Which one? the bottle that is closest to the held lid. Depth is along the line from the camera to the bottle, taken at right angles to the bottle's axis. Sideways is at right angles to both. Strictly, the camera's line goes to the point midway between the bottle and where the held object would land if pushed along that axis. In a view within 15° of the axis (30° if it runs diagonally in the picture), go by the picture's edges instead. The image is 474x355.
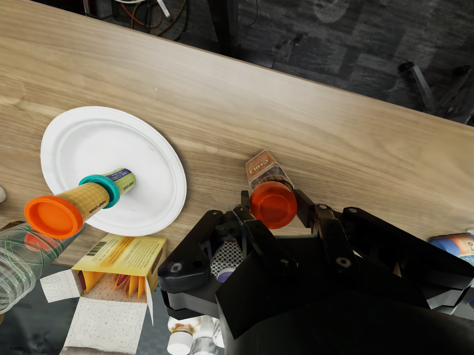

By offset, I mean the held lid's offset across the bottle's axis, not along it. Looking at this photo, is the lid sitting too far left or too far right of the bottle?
It's sitting too far left.
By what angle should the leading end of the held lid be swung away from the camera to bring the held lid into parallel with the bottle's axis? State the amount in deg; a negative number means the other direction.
-6
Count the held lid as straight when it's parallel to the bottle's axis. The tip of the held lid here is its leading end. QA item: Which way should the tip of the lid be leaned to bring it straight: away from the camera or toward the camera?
The tip should be leaned 6° toward the camera.
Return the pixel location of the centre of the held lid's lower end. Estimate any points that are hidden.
(270, 201)
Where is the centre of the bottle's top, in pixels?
(276, 195)
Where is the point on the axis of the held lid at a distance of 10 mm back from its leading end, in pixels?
(272, 206)
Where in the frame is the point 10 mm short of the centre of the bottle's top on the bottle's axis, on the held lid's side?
(278, 199)
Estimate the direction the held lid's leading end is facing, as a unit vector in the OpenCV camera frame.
[0.02, -0.27, 0.96]
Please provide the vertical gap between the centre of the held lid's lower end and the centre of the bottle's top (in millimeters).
8 mm
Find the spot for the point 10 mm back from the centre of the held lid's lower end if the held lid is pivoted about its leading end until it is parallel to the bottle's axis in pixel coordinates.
(272, 207)
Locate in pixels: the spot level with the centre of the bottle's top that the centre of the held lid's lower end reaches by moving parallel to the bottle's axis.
(269, 197)
